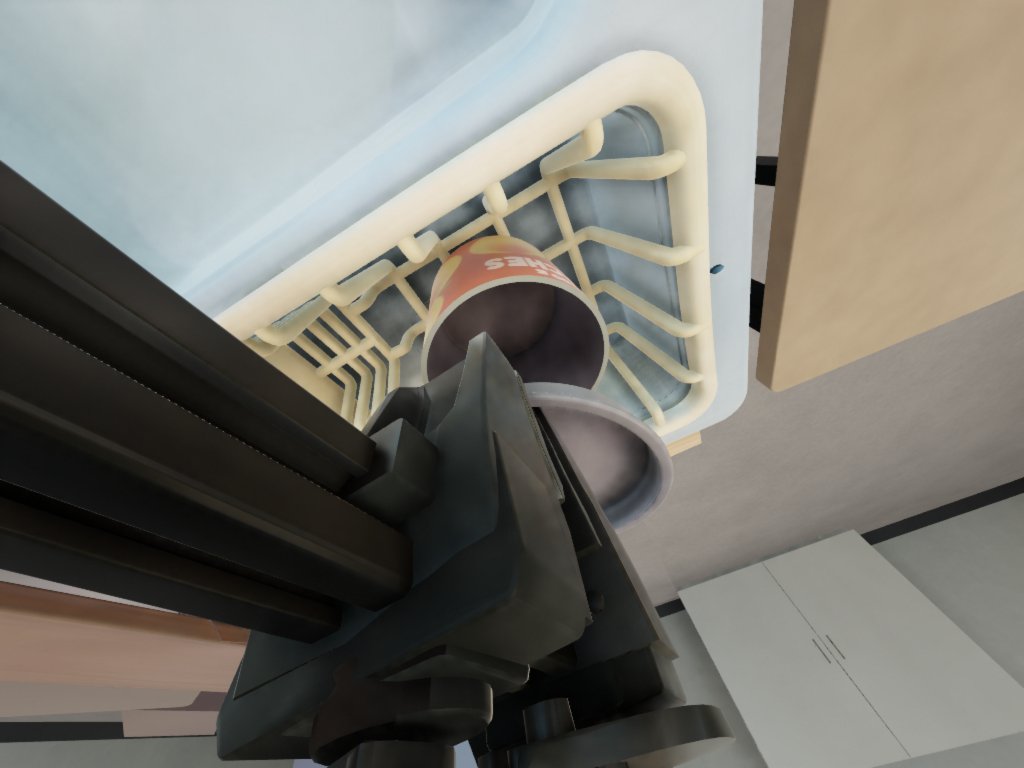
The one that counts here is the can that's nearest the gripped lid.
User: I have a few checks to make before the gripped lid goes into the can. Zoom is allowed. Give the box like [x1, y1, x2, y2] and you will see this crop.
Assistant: [290, 220, 750, 680]
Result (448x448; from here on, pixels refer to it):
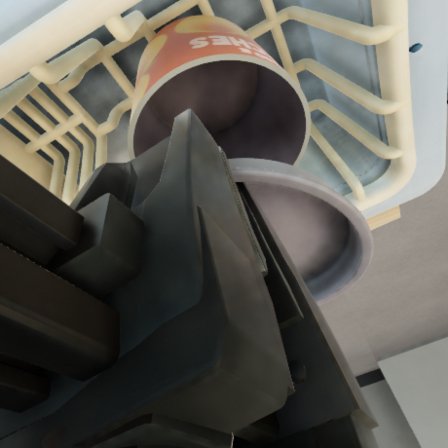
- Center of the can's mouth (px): (222, 146)
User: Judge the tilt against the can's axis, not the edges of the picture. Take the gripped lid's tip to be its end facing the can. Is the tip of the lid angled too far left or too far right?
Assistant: Too far right
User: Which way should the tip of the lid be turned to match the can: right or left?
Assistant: Left
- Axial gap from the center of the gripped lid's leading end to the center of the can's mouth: 29.5 mm
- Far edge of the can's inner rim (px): (240, 202)
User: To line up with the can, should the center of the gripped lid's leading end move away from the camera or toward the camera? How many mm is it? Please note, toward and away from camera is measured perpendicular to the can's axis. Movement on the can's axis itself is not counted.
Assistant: Toward, 11.9 mm
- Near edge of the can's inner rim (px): (197, 64)
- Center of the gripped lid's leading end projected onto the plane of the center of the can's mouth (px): (225, 172)
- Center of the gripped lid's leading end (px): (244, 236)
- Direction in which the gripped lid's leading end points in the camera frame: [0.07, -0.63, 0.77]
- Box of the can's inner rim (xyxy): [133, 60, 305, 207]
